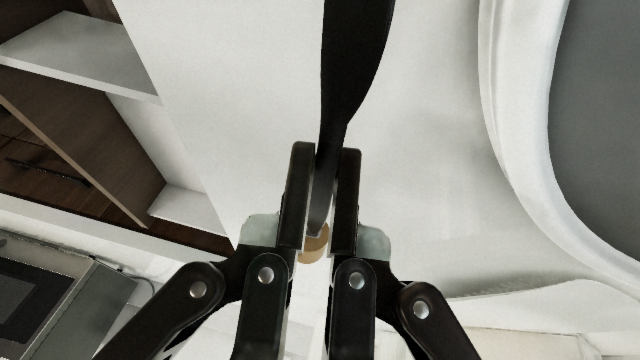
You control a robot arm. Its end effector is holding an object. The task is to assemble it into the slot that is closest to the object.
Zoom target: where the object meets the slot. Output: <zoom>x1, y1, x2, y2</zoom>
<zoom>260, 170, 360, 270</zoom>
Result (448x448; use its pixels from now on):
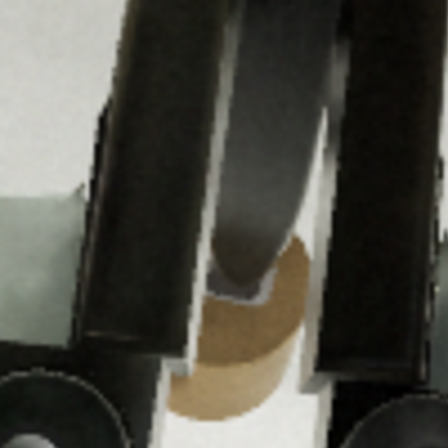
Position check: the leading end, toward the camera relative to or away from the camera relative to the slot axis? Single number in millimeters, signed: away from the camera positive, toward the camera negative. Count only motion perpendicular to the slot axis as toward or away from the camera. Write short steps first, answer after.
Leading end at (239, 276), slot at (220, 275)
Gap along the axis ≈ 1.6 mm
Pushed straight in, it lands at (239, 280)
Its miss has a component of 1.7 px toward the camera
Scale that way ≈ 6.47 px/mm
Offset = 1.7 / 6.47 = 0.3 mm
=> -0.3
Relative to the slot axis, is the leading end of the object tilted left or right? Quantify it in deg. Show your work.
Leading end at (239, 276)
50 mm back along its center line: (266, 98)
If it were straight, that would be at (275, 95)
The difference has a component of 8.1 px left
At about 9.22 px/mm, that's 8.1 / 9.22 = 0.9 mm
Its rear end leans asin(0.9 / 50) = 1° that way, so its leading end points right
=> right, 1°
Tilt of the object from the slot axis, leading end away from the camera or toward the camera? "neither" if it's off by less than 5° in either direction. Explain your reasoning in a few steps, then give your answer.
If it were straight, the object would be seen about 23° from end-on
It's seen about 22° from end-on
Its rear end leans 23 - 22 = 1° toward the camera, so its leading end points away from the camera
=> neither
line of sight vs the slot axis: 23°
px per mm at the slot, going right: 6.9
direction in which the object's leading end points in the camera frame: [-0.08, 0.55, 0.83]
